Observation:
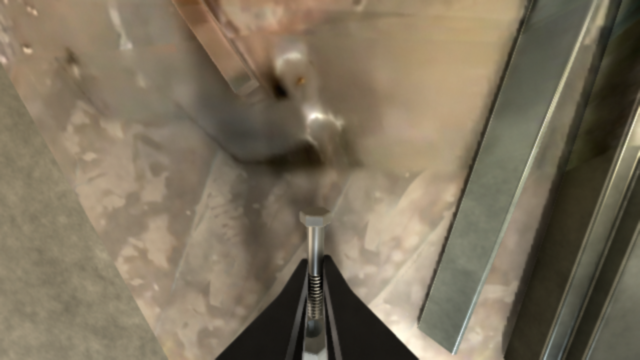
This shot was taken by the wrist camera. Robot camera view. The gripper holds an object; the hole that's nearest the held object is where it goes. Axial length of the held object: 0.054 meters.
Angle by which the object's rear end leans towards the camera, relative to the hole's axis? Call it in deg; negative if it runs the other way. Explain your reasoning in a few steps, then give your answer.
Leading end at (315, 313)
50 mm back along its center line: (315, 219)
If it were straight, that would be at (305, 219)
The difference has a component of 0.6 px towards the camera
At about 0.78 px/mm, that's 0.6 / 0.78 = 0.8 mm
Its rear end leans asin(0.8 / 50) = 1° that way, so its leading end points away from the camera
=> 1
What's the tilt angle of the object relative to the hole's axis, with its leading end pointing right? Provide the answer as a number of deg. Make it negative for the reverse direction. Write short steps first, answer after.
Leading end at (315, 313)
50 mm back along its center line: (315, 219)
If it were straight, that would be at (305, 219)
The difference has a component of 9.8 px right
At about 2.17 px/mm, that's 9.8 / 2.17 = 4.5 mm
Its rear end leans asin(4.5 / 50) = 5° that way, so its leading end points left
=> -5
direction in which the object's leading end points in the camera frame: [0.00, 0.98, 0.19]
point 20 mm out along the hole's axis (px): (308, 293)
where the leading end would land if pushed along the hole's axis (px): (317, 327)
